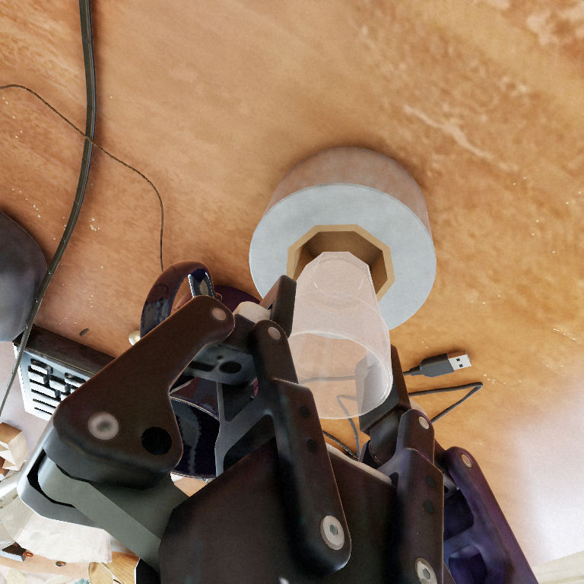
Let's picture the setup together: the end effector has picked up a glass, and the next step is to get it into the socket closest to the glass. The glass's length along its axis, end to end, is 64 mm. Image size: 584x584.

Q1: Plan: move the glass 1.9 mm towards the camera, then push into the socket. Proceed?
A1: Yes. It's already straight, so go ahead.
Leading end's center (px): (337, 278)
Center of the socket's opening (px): (338, 272)
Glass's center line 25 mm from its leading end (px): (332, 311)
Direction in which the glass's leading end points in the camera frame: [0.17, -0.62, 0.77]
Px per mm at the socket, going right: 2.0
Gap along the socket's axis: 2.6 mm
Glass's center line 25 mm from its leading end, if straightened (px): (332, 310)
